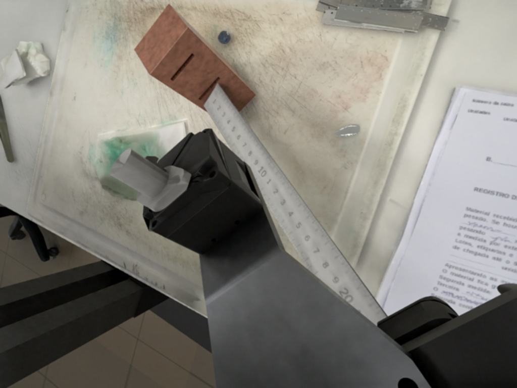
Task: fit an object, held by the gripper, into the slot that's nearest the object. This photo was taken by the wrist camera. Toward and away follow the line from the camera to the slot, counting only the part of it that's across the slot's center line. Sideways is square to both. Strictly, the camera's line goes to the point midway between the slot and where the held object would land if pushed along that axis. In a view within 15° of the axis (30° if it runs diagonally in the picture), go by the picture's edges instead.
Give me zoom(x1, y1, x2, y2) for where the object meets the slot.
zoom(160, 60, 280, 180)
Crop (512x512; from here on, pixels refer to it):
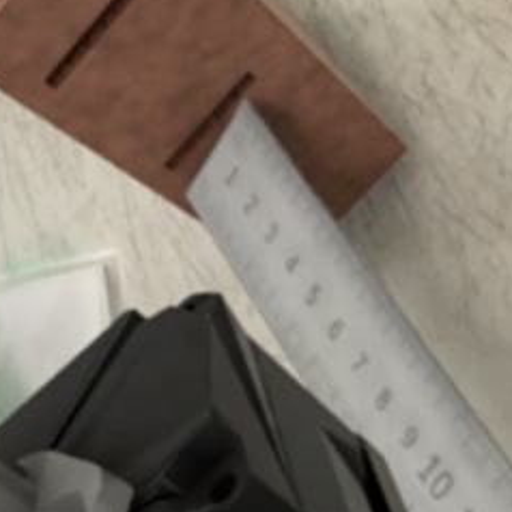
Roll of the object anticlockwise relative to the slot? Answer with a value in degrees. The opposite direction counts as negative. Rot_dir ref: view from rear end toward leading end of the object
12
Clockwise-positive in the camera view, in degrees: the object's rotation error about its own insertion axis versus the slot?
-12°
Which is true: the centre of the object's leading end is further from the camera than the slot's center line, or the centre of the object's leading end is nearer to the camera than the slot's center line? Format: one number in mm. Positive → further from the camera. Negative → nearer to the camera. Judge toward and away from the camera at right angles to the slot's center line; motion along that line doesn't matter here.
0
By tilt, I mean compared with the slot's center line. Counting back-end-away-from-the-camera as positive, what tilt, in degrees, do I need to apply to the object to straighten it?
5 degrees
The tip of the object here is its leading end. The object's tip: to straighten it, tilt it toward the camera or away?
Toward, by 5°.
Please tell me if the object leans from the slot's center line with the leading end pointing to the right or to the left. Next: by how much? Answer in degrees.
Right, 1°
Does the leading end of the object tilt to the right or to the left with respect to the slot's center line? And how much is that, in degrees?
Right, 1°
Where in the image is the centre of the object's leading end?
(215, 148)
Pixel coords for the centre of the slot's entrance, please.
(209, 121)
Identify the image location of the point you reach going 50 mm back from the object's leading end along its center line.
(315, 295)
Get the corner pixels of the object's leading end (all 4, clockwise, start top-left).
(244, 98), (248, 100), (188, 195), (184, 194)
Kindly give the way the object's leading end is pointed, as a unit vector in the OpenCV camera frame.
[-0.47, -0.75, 0.47]
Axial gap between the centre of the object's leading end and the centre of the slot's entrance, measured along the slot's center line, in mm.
7 mm
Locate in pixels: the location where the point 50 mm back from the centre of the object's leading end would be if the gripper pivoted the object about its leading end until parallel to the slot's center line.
(328, 302)
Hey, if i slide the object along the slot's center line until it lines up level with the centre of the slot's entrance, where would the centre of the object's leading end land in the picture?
(202, 129)
